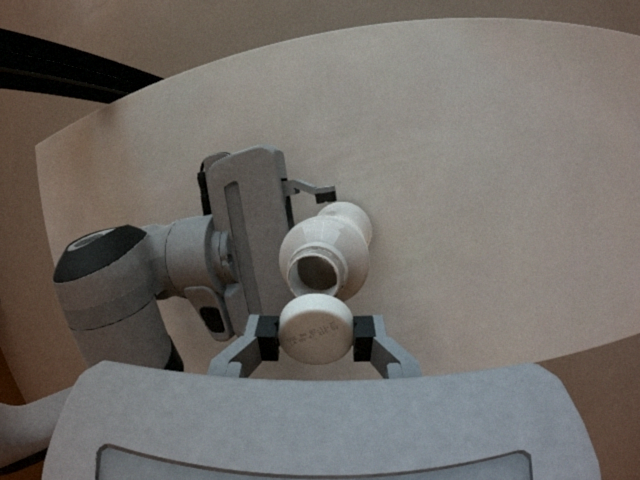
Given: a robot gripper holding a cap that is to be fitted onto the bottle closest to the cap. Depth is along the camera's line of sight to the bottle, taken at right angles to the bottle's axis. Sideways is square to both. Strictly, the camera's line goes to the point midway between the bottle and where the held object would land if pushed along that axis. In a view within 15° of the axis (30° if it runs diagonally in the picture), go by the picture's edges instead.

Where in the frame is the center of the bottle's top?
(312, 280)
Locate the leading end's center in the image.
(316, 323)
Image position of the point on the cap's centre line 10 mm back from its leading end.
(316, 336)
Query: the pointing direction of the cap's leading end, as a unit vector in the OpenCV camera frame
[0.01, -0.40, 0.92]
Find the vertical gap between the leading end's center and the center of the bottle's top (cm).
3.30 cm
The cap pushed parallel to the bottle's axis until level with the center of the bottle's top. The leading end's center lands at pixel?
(326, 300)
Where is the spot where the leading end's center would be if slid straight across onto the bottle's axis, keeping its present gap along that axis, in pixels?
(300, 300)
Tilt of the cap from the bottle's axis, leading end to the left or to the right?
Left
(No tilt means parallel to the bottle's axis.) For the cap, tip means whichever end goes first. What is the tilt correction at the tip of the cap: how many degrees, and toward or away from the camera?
7° away from the camera
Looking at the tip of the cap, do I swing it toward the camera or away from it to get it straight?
Away
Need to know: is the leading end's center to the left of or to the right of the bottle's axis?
Right
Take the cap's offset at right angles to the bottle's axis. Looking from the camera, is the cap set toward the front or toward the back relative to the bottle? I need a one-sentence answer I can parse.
It is set toward the back.
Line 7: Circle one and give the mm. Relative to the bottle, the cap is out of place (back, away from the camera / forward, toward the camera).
Back, away from the camera, 8.1 mm
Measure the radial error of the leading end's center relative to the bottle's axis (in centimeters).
1.53 cm
